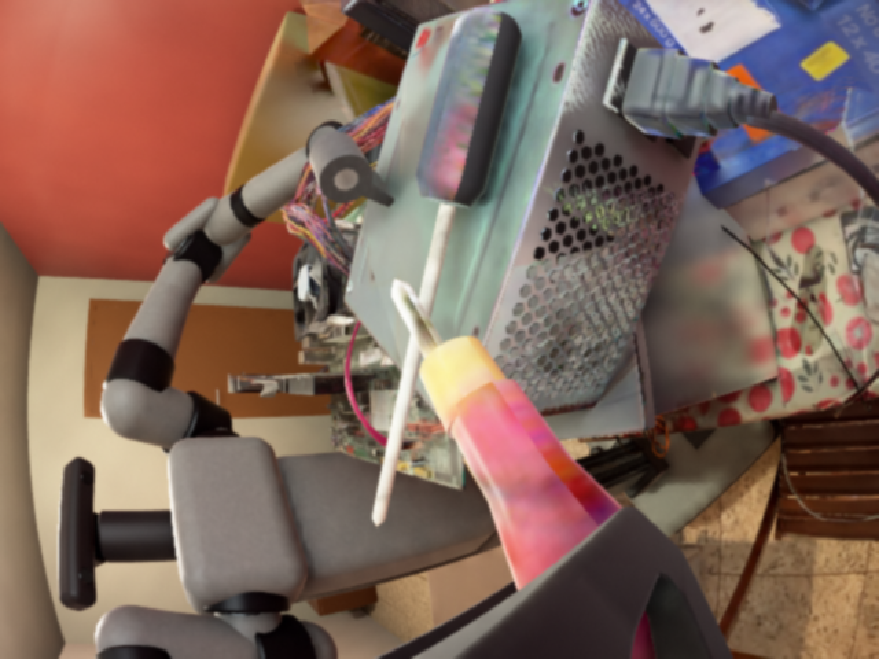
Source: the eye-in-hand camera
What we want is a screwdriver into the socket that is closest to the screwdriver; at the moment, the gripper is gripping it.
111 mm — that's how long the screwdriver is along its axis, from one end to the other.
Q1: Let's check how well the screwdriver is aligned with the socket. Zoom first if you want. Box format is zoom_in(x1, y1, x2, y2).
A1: zoom_in(290, 140, 580, 430)
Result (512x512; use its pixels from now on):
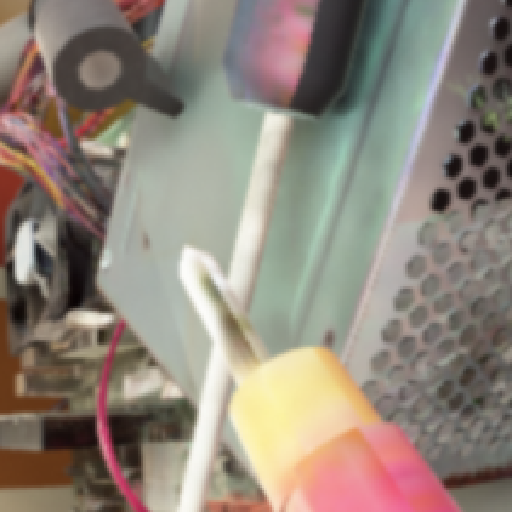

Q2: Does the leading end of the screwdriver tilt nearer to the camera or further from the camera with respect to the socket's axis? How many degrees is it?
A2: Nearer, 1°

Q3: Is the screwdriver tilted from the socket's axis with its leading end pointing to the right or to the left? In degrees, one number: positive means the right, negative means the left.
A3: -2

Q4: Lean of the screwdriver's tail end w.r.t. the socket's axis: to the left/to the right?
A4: Right

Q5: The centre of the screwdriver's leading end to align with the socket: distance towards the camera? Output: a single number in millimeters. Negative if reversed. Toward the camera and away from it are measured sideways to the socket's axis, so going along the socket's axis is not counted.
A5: -6.4

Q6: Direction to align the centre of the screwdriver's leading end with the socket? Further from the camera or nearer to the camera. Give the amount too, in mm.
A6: Further, 6.4 mm

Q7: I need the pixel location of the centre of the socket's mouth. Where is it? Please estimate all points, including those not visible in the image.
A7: x=99, y=70

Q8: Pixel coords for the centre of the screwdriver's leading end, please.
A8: x=184, y=245

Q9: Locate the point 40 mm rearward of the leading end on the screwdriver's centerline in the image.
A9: x=305, y=460

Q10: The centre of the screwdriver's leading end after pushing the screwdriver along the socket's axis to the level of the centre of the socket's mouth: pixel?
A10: x=88, y=48
